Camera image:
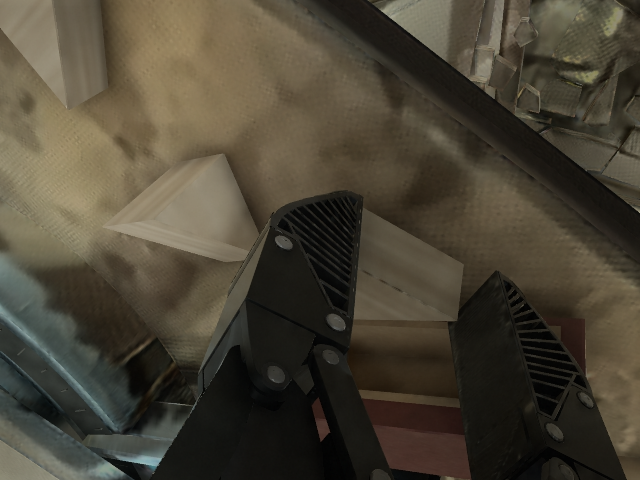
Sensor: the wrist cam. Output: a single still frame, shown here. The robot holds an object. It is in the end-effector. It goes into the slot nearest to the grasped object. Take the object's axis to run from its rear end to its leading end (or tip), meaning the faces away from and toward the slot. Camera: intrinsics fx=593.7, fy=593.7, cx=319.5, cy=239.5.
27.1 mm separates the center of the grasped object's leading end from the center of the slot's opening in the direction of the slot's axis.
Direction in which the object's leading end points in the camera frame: [0.30, 0.70, 0.65]
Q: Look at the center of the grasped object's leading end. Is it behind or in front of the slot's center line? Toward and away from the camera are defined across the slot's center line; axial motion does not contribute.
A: Behind
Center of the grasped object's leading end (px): [357, 291]
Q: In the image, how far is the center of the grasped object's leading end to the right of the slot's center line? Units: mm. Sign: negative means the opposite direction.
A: -11.6
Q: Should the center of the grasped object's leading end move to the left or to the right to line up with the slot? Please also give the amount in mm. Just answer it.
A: Right, 11.6 mm
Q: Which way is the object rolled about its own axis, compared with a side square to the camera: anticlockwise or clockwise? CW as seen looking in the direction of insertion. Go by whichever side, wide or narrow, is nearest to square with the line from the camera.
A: Clockwise
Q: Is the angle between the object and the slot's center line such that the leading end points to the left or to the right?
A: Left
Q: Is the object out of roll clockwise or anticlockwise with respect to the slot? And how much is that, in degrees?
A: Anticlockwise, 2 deg
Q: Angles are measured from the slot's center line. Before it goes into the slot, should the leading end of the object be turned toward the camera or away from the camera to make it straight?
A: away
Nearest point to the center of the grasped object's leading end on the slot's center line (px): [404, 315]
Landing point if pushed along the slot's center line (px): [376, 335]
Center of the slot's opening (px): [421, 360]
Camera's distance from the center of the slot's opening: 21.8 cm
